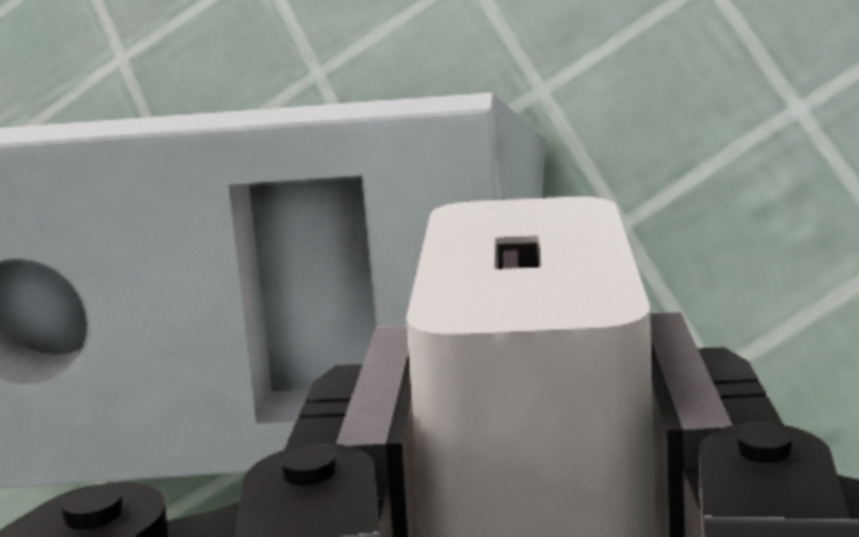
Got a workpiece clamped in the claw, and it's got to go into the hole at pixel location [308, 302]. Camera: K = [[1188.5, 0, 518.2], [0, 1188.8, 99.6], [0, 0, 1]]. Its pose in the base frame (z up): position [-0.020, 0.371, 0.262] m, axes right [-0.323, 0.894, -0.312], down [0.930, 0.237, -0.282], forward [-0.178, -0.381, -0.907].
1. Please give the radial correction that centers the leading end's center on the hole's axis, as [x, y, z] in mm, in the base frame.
[25.0, -36.7, 8.2]
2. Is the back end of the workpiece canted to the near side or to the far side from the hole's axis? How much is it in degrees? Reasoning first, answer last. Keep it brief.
If it were straight, the workpiece would be seen about 22° from end-on
It's seen about 23° from end-on
Its back end leans 23 - 22 = 1° to the far side, so its leading end points to the near side
So: 1 degree to the far side
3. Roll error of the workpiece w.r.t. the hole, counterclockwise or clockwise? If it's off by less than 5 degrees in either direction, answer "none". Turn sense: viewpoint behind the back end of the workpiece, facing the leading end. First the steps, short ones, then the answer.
Across its leading end, its midline runs from (454, 365) to (605, 358)
Matched to the hole, that would run from (454, 367) to (605, 356)
So it's rolled about 2° clockwise
So: none
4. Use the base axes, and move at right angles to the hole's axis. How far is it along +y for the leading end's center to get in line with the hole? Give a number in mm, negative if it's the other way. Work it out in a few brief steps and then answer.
Move right ≈ -38.6 mm, along [-0.07, 0.91, -0.42]
Move to the far side ≈ 23.5 mm, along [0.94, -0.07, -0.33]
y: -38.6 × 0.91 + 23.5 × -0.07 = -36.8 mm
So: -36.8
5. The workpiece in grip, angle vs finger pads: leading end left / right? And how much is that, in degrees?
0 degrees
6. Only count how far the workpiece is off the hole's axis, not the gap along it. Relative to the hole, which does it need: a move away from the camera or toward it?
away
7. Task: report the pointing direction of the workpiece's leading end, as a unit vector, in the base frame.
[-0.34, -0.43, -0.84]
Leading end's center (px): (530, 362)
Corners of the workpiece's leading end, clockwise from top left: (445, 202), (600, 195), (611, 513), (463, 520)
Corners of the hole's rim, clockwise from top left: (228, 184), (361, 175), (385, 415), (256, 424)
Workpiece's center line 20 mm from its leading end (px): (533, 424)
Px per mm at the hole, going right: 5.1
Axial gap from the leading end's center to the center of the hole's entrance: 61.5 mm
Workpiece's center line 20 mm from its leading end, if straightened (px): (531, 422)
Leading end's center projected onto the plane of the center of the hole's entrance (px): (527, 241)
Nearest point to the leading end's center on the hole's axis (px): (234, 441)
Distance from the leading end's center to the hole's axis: 45.2 mm
